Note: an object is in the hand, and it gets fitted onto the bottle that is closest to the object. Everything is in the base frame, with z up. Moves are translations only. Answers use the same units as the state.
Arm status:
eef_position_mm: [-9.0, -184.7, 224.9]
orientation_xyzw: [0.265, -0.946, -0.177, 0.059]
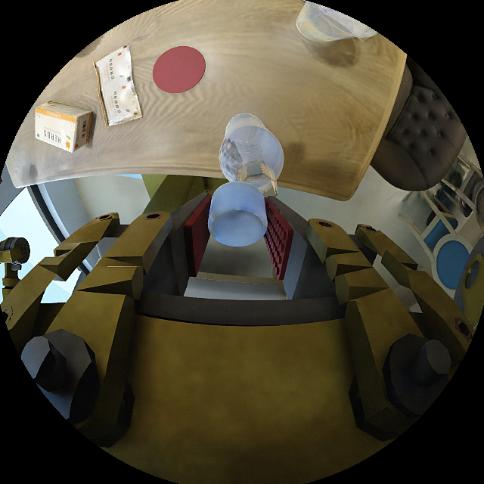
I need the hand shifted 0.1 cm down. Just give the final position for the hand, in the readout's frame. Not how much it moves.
[-9.0, -184.7, 223.9]

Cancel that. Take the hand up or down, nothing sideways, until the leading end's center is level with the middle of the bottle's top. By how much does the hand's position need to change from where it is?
[0.0, 0.0, -10.2]
